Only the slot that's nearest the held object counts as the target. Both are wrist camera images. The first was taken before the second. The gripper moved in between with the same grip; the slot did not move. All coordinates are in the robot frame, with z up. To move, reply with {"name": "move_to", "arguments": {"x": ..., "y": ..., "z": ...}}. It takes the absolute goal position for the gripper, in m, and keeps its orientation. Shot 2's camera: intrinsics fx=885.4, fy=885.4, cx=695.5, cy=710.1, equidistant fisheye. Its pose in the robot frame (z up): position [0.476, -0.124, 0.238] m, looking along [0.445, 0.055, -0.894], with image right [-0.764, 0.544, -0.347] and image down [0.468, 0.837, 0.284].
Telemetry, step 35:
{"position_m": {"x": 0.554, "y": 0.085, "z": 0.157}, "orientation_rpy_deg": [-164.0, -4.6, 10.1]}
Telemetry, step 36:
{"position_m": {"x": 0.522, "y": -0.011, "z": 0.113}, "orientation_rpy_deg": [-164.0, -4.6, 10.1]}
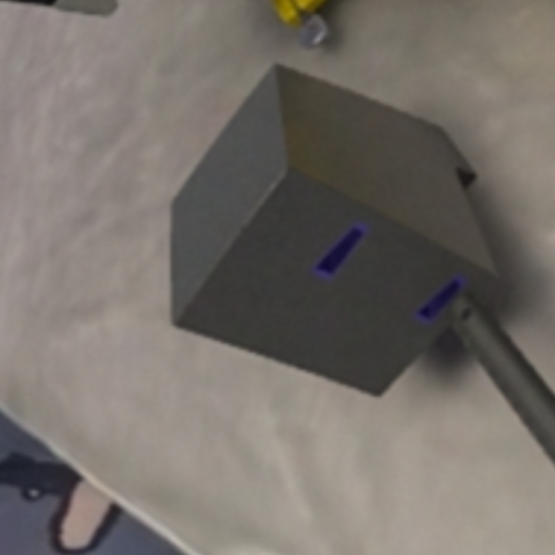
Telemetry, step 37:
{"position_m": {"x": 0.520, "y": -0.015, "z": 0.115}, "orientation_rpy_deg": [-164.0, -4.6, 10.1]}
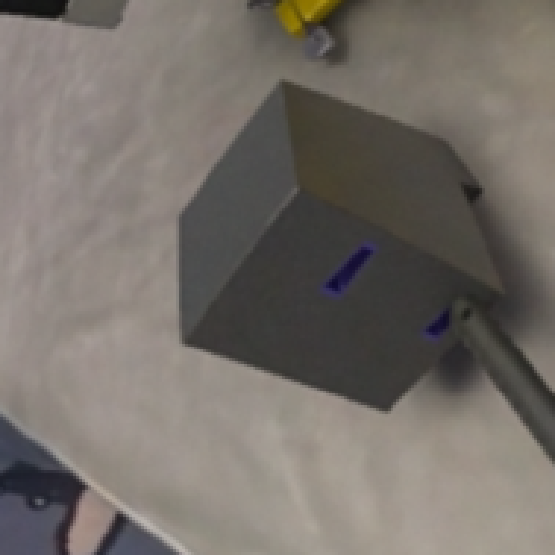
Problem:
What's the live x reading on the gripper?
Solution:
0.520
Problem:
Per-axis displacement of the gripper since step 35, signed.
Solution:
{"x": -0.034, "y": -0.100, "z": -0.042}
